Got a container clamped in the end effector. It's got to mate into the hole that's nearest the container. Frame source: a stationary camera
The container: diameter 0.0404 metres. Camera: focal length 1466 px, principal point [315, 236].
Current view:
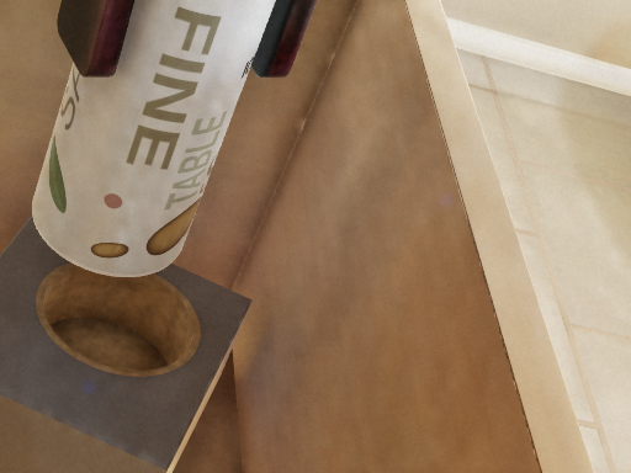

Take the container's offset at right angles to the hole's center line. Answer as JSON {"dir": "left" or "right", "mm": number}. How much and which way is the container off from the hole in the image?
{"dir": "left", "mm": 10.7}
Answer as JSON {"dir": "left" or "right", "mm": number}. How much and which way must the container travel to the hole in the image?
{"dir": "right", "mm": 10.7}
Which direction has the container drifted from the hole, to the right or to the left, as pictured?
It has drifted to the left.
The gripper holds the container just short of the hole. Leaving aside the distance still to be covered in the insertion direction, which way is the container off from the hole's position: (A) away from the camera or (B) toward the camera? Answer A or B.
A
